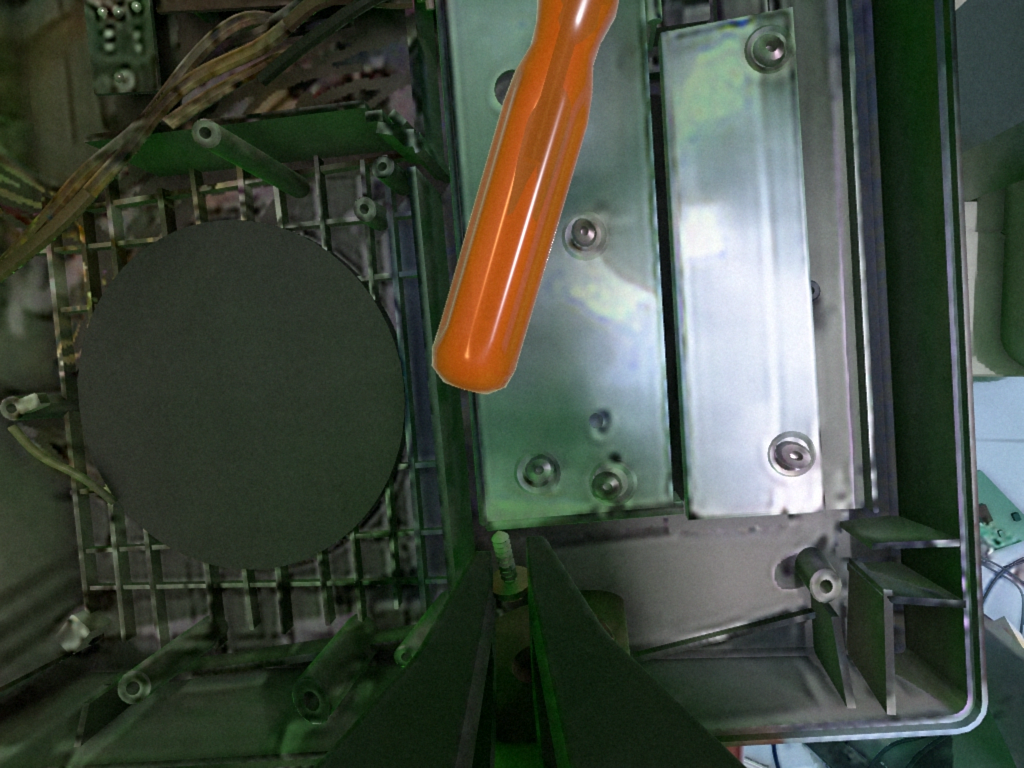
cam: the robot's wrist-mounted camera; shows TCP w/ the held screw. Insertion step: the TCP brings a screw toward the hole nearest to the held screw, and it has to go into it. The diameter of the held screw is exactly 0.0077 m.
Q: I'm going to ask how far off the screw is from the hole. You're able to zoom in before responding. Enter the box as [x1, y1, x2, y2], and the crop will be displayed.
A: [380, 470, 620, 710]
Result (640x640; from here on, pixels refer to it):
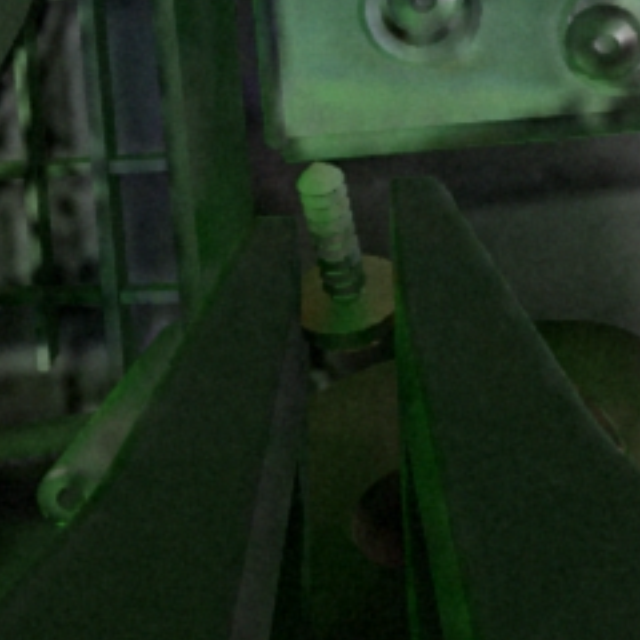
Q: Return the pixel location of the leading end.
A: (354, 324)
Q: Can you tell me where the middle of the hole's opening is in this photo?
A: (411, 513)
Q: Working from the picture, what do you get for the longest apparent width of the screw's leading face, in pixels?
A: 117
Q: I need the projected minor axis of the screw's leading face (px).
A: 76
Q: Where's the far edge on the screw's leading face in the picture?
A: (341, 289)
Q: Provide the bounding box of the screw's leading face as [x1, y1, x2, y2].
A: [296, 285, 412, 365]
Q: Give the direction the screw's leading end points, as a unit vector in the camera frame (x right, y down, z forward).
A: [0.19, 0.91, 0.36]
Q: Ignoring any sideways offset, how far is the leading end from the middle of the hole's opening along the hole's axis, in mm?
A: 13.1 mm
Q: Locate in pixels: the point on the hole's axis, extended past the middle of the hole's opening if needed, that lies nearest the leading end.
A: (358, 367)
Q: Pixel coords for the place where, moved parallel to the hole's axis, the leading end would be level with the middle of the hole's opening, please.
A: (406, 468)
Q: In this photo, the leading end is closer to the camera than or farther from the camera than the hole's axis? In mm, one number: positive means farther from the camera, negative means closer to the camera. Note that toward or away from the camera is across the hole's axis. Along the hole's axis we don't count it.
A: 4.0
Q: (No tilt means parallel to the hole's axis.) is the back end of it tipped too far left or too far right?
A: right
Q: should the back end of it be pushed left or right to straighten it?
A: left
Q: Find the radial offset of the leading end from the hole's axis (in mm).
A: 4.0
